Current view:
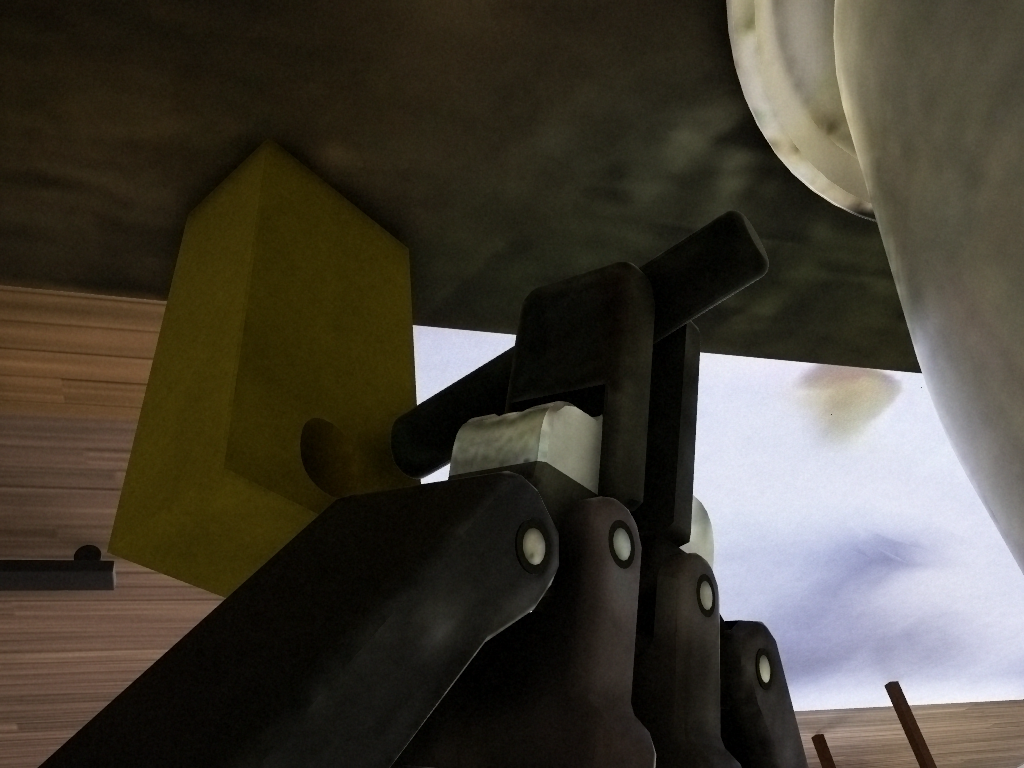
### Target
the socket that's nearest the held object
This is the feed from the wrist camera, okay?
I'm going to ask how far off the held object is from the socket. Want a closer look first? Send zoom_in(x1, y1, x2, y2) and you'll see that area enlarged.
zoom_in(260, 200, 620, 560)
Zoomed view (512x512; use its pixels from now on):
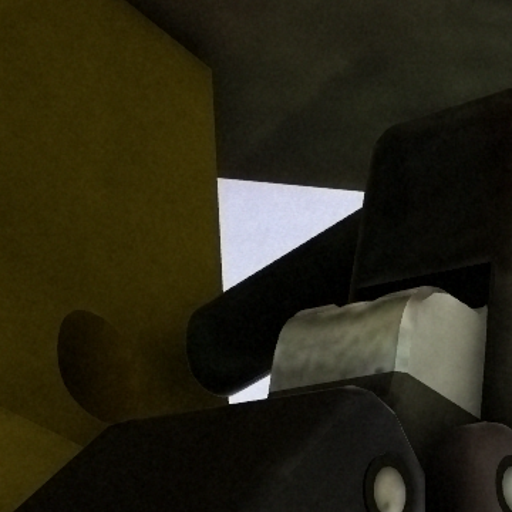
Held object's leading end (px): (205, 357)
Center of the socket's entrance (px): (99, 366)
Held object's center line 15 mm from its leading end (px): (291, 305)
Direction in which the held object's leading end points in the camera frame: [-0.77, 0.47, 0.44]
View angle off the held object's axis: 56°
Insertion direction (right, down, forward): [-0.76, 0.50, 0.41]
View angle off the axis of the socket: 53°
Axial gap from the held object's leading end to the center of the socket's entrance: 5 mm
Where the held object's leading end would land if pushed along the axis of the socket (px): (179, 374)
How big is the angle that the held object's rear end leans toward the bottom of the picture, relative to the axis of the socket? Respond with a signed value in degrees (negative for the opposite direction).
2
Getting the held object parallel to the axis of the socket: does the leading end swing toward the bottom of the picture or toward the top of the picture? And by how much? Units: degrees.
2° down
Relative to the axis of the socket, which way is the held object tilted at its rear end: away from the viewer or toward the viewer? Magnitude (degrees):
2° toward
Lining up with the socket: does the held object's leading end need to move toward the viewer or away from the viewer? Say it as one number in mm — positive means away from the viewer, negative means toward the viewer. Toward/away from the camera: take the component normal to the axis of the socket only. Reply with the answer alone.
-13
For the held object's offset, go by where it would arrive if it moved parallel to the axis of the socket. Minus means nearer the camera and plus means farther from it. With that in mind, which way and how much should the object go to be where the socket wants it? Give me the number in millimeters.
-13 mm
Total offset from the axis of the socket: 15 mm
